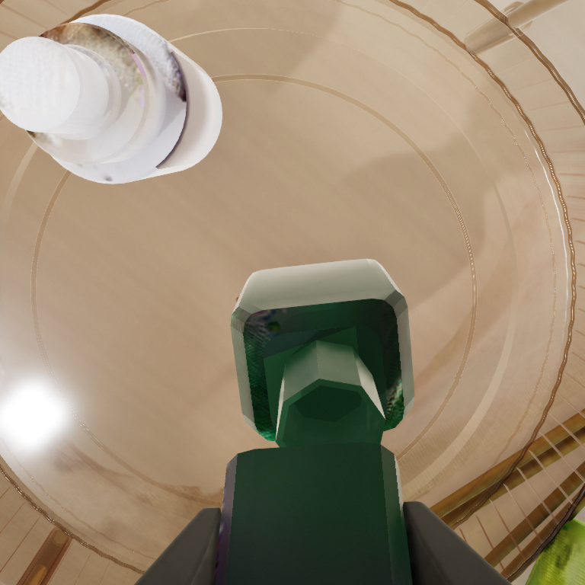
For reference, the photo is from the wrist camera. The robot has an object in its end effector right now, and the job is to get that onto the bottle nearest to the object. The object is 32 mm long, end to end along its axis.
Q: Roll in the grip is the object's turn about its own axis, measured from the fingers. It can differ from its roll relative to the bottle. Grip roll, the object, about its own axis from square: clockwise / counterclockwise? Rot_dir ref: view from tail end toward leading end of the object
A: counterclockwise
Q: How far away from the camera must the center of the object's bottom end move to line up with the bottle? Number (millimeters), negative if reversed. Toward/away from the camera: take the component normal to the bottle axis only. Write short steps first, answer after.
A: Leading end at (315, 510), bottle at (330, 430)
Gap along the axis ≈ 26.4 mm
Pushed straight on, it lands at (313, 447)
Its miss has a component of 14.9 px away from the camera
Scale that way ≈ 4.36 px/mm
Offset = 14.9 / 4.36 = 3.4 mm
=> -3.4
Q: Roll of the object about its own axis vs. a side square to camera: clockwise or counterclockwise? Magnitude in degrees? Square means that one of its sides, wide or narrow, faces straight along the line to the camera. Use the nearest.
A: counterclockwise, 5°
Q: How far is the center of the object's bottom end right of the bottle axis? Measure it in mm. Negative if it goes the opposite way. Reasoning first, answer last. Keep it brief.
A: Leading end at (315, 510), bottle at (330, 430)
Gap along the axis ≈ 26.4 mm
Pushed straight on, it lands at (313, 447)
Its miss has a component of 18.4 px left
Scale that way ≈ 4.67 px/mm
Offset = 18.4 / 4.67 = 3.9 mm
=> -3.9
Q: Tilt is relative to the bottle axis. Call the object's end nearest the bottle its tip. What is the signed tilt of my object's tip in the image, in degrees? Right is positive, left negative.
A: 2°
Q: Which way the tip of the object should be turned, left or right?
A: It should be turned to the left.
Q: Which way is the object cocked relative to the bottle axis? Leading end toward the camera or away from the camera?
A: toward
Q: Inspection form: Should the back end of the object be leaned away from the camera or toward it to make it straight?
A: The back end should be leaned 14° toward the camera.
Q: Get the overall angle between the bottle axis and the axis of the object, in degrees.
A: 14°
